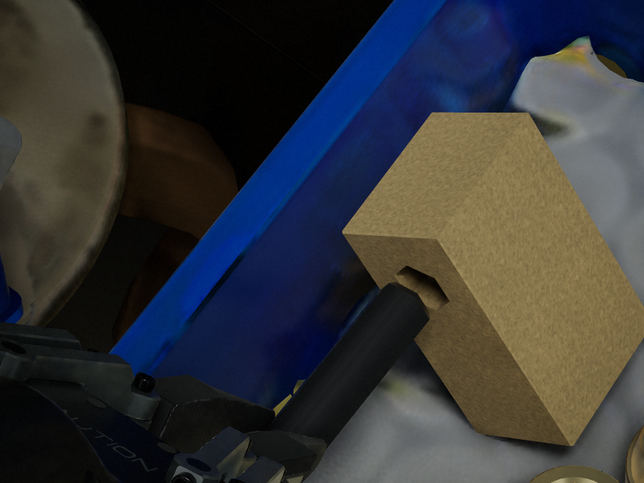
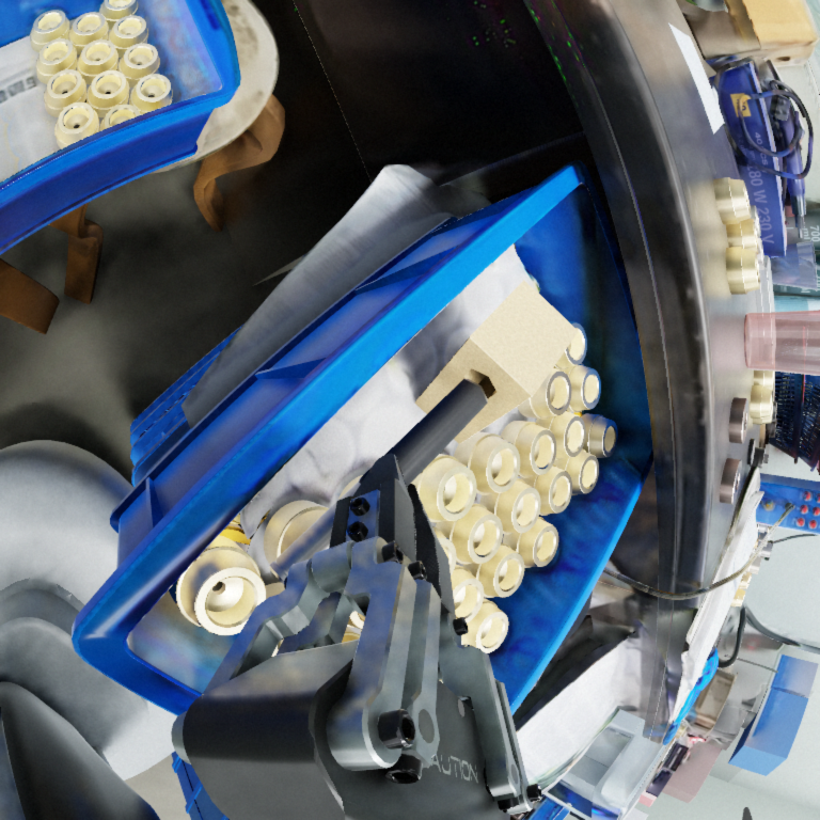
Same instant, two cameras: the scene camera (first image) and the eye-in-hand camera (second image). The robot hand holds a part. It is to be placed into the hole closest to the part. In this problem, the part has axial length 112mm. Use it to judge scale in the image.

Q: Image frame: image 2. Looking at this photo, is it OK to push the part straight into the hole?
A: No. Swing the part's back end 4 deg right, pivoting on its leading end. Move the part 1.6 mm farther from the camera. Then slide it straight in.
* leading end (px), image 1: (407, 300)
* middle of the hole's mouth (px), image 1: (421, 288)
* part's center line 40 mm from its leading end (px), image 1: (321, 406)
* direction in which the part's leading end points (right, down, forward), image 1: [0.58, -0.69, 0.43]
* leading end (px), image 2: (474, 391)
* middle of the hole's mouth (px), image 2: (480, 384)
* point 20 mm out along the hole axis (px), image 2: (454, 413)
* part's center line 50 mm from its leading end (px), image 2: (397, 468)
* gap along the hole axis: 6.1 mm
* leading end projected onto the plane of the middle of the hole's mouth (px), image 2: (481, 382)
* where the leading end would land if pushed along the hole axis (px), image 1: (419, 284)
